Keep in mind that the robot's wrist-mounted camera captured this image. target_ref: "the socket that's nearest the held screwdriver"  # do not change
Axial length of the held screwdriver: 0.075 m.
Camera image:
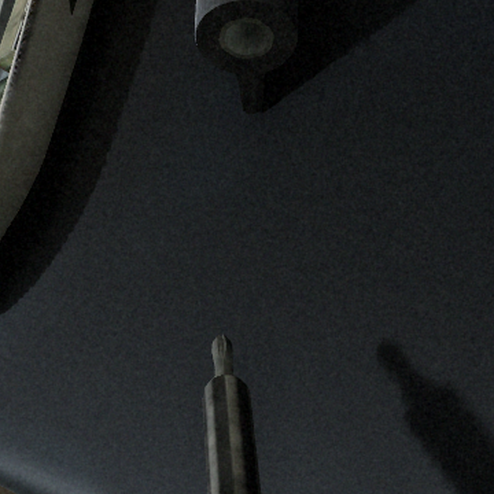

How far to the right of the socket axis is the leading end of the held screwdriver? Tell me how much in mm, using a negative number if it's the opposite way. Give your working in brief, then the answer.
Leading end at (221, 337), socket at (246, 38)
Gap along the axis ≈ 65.1 mm
Pushed straight in, it lands at (229, 38)
Its miss has a component of 16.6 px left
Scale that way ≈ 5.44 px/mm
Offset = 16.6 / 5.44 = 3.1 mm
Answer: -3.1

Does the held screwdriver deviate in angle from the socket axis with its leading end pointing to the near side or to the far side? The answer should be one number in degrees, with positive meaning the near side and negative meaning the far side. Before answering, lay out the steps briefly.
If it were straight, the held screwdriver would be seen about 58° from end-on
It's seen about 34° from end-on
Its rear end leans 58 - 34 = 24° to the near side, so its leading end points to the far side
Answer: -24

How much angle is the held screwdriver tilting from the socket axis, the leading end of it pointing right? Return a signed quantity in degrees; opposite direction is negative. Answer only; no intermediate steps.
-4

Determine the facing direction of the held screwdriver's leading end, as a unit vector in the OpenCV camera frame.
[-0.08, -0.57, 0.82]

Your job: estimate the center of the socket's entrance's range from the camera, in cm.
24.0 cm

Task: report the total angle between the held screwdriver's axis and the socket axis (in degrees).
24
